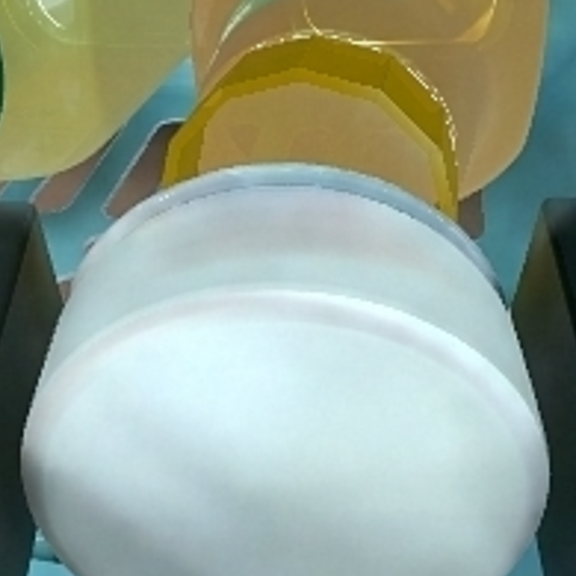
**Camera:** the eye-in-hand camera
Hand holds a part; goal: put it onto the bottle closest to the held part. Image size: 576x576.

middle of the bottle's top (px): [300, 217]
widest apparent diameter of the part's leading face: 450 px
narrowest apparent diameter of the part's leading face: 349 px
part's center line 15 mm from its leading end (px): [279, 490]
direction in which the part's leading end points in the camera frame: [0.07, -0.59, 0.80]
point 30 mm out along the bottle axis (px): [242, 376]
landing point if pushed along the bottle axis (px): [321, 231]
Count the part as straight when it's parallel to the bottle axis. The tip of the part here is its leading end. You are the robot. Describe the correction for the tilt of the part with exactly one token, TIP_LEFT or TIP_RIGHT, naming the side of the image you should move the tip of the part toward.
TIP_RIGHT
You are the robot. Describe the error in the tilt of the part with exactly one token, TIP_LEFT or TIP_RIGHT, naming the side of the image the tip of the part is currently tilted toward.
TIP_LEFT
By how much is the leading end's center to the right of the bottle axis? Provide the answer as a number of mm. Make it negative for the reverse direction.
+2.7
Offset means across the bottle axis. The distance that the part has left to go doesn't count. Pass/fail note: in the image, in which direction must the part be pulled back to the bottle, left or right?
Left
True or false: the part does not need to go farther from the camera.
True
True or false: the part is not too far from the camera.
False
